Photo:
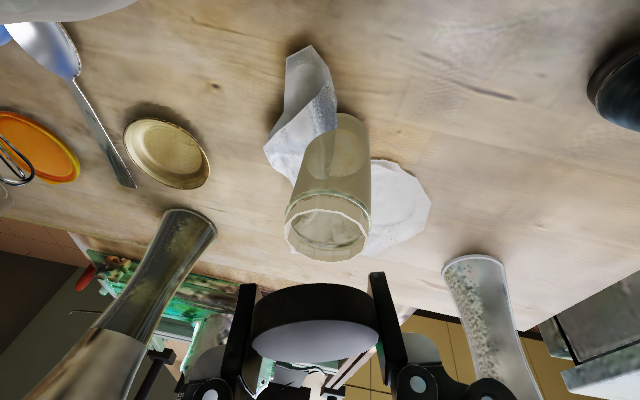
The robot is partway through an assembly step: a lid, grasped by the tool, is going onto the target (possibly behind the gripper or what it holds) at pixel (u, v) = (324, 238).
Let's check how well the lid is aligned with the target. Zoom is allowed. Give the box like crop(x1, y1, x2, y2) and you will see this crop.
crop(210, 160, 410, 360)
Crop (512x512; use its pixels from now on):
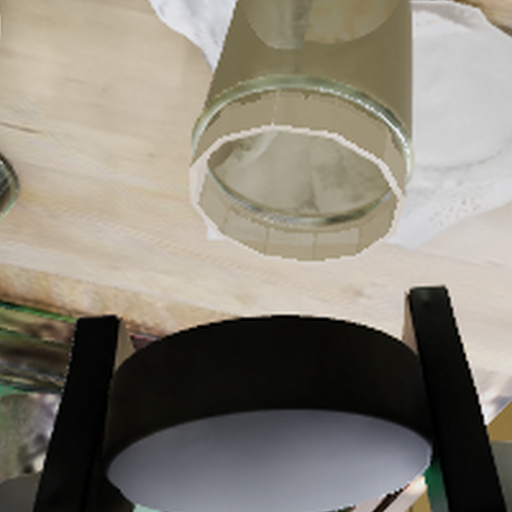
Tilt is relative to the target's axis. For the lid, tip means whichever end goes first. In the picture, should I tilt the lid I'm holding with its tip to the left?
No
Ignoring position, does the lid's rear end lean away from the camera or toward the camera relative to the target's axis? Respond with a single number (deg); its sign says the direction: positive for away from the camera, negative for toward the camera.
1
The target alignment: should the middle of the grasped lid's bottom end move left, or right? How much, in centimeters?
left, 0.05 cm
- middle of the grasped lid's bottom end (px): (267, 387)
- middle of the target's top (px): (294, 201)
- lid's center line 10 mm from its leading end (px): (269, 451)
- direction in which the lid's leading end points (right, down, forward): [-0.05, -0.71, 0.71]
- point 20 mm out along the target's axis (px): (280, 286)
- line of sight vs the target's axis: 52°
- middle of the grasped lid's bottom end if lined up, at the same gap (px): (264, 387)
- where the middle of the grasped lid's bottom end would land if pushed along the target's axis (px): (296, 201)
